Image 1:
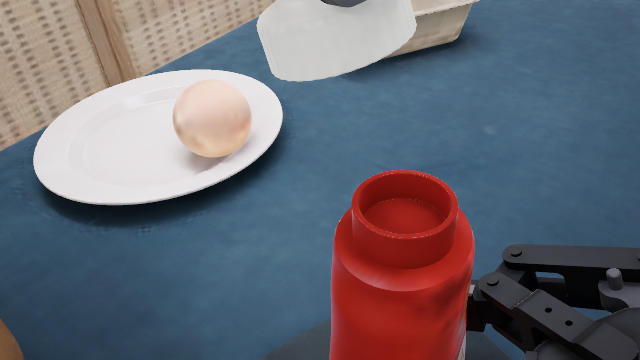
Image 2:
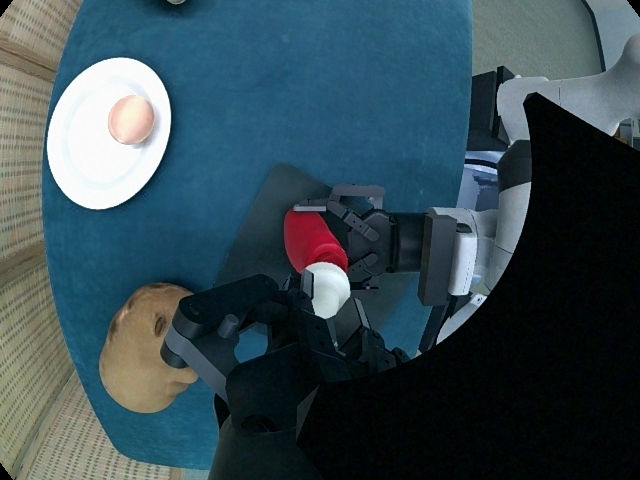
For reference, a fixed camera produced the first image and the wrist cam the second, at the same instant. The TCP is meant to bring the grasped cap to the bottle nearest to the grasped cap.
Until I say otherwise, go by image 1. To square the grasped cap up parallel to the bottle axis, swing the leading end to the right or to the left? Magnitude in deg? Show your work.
Leading end at (342, 46)
10 mm back along its center line: (331, 9)
If it were straight, that would be at (340, 8)
The difference has a component of 9.9 px to the left
At about 4.03 px/mm, that's 9.9 / 4.03 = 2.5 mm
Its rear end leans asin(2.5 / 10) = 14° that way, so its leading end points to the right
=> left, 14°
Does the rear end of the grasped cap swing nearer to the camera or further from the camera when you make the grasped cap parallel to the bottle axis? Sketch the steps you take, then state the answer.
Leading end at (342, 46)
10 mm back along its center line: (331, 9)
If it were straight, that would be at (340, 8)
The difference has a component of 1.2 px further from the camera
At about 1.49 px/mm, that's 1.2 / 1.49 = 0.8 mm
Its rear end leans asin(0.8 / 10) = 5° that way, so its leading end points nearer to the camera
=> nearer
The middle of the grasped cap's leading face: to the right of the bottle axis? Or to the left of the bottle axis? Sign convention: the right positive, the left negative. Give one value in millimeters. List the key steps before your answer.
Leading end at (342, 46), bottle at (404, 201)
Gap along the axis ≈ 41.0 mm
Pushed straight on, it lands at (347, 172)
Its miss has a component of 56.2 px to the left
Scale that way ≈ 3.41 px/mm
Offset = 56.2 / 3.41 = 16.5 mm
=> -16.5
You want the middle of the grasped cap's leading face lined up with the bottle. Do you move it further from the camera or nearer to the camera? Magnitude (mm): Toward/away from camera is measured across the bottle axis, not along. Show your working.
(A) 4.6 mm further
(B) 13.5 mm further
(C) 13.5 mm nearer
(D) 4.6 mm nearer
Image 1: leading end at (342, 46), bottle at (404, 201)
Image 2: leading end at (322, 286), bottle at (331, 271)
Let g be the gap along the axis, d the offset away from image 1's camera, and s the offset to the right in image 1
s ≈ -16.5 mm
In image 1 it looks 39.0 mm out along the axis: 0.76 g + 0.65 d + 0.05 s = 39.0
In image 2 it looks 4.2 mm out along the axis: 0.48 g - 0.85 d + 0.24 s = 4.2
Solving: g = 40.9 mm, d = 13.5 mm
=> C
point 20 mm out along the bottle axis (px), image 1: (406, 142)
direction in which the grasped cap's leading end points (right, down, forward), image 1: [0.30, 0.81, 0.51]
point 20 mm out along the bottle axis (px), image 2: (339, 280)
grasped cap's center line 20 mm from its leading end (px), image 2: (323, 300)
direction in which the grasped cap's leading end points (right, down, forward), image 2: [-0.01, -0.28, 0.96]
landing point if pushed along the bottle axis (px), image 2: (309, 267)
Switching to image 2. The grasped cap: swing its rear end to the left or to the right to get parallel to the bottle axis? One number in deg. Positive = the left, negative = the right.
-15
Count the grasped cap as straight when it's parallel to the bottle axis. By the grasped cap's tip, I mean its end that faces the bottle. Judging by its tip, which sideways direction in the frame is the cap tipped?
Right
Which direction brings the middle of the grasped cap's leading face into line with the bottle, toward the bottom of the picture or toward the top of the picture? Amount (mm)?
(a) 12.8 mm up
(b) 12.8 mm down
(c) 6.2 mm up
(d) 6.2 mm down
d
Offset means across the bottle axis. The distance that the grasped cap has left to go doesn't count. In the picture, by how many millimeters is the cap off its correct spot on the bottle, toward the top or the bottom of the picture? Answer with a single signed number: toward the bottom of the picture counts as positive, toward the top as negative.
-6.2 mm
